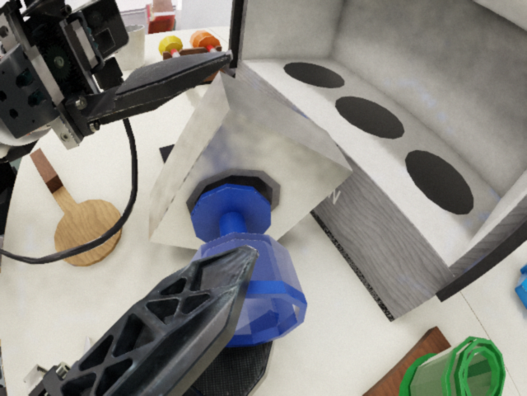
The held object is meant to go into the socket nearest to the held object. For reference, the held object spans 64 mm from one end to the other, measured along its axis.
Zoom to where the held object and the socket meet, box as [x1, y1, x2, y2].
[100, 150, 330, 380]
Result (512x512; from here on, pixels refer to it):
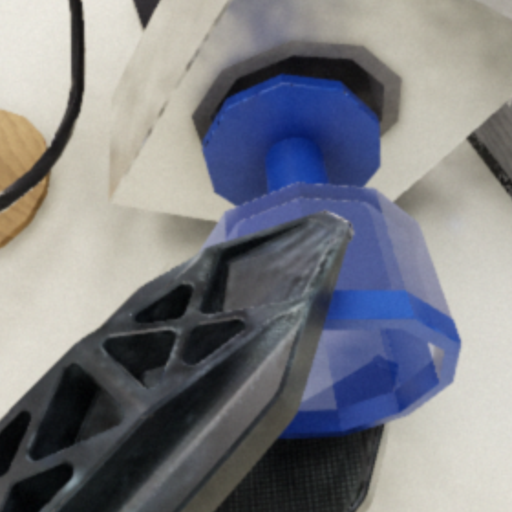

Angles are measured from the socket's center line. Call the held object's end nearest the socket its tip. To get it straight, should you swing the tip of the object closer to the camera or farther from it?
closer

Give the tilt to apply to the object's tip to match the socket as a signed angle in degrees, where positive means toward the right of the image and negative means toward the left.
-2°

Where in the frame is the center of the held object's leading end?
[292, 149]

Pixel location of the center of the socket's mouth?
[300, 118]

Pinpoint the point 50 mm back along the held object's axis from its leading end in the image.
[321, 322]

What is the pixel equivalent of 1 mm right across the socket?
4.0

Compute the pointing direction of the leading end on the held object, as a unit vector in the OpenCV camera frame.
[-0.19, -0.58, 0.79]

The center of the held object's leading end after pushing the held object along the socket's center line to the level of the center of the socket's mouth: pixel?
[287, 124]

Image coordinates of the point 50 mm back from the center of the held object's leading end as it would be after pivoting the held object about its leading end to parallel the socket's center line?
[336, 346]
